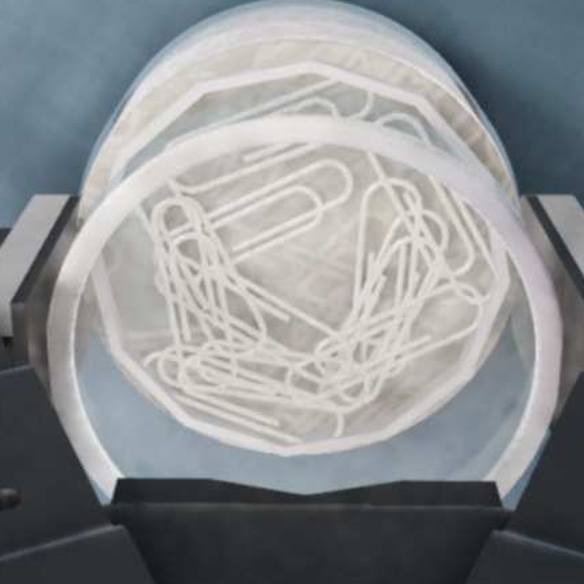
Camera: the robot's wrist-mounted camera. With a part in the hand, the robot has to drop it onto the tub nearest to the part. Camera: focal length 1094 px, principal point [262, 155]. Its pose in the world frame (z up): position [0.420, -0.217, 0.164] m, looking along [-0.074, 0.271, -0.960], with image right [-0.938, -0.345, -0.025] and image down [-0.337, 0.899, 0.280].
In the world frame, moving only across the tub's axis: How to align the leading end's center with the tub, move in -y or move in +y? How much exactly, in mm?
5.6 mm -y
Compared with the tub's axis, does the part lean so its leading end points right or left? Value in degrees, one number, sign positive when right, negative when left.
0.4
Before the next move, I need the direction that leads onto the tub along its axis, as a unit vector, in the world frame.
[0.00, 0.00, -1.00]
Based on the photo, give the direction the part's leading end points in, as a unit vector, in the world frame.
[0.00, -0.03, -1.00]
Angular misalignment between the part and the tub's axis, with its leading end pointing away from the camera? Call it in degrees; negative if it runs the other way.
-1.6
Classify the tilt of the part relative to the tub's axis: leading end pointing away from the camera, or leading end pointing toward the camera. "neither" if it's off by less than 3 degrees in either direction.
neither
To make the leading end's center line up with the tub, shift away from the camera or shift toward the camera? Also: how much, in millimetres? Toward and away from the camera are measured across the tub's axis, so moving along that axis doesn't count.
6.2 mm toward
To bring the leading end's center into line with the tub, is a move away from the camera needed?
no
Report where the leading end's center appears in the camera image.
[302, 320]
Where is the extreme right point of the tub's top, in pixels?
[511, 265]
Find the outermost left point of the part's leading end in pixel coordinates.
[67, 323]
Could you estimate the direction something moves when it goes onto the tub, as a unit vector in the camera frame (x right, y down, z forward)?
[0.02, -0.28, 0.96]
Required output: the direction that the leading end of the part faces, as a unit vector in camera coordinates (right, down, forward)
[0.03, -0.31, 0.95]
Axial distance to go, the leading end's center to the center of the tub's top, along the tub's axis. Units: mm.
2.0 mm
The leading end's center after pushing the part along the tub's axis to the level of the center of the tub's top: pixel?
[302, 313]
